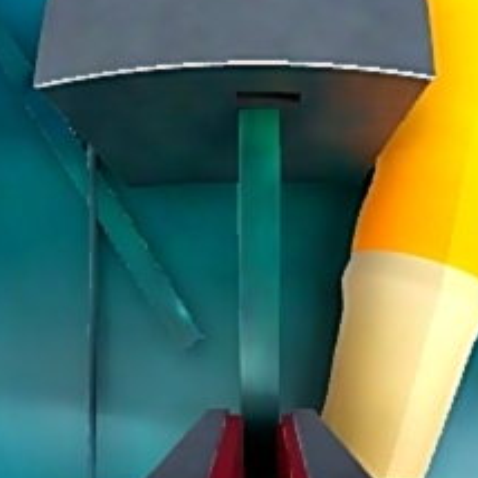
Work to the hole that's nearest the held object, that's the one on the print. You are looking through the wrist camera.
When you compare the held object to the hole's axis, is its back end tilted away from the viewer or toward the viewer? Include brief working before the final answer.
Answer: If it were straight, the held object would be seen about 64° from end-on
It's seen about 67° from end-on
Its back end leans 67 - 64 = 3° away from the viewer, so its leading end points toward the viewer
=> away
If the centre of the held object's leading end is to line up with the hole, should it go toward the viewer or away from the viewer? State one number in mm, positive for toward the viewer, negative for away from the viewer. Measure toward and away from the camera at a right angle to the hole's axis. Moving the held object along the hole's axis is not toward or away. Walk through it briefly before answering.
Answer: Leading end at [259, 109], hole at [268, 99]
Gap along the axis ≈ 0.6 mm
Pushed straight in, it lands at [259, 107]
Its miss has a component of 7.4 px away from the viewer
Scale that way ≈ 2.05 px/mm
Offset = 7.4 / 2.05 = 3.6 mm
=> 3.6
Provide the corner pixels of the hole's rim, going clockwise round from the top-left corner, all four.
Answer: [233, 92], [304, 93], [301, 107], [235, 106]
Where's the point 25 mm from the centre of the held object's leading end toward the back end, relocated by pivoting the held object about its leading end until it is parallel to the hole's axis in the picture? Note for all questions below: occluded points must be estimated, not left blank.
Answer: [258, 220]
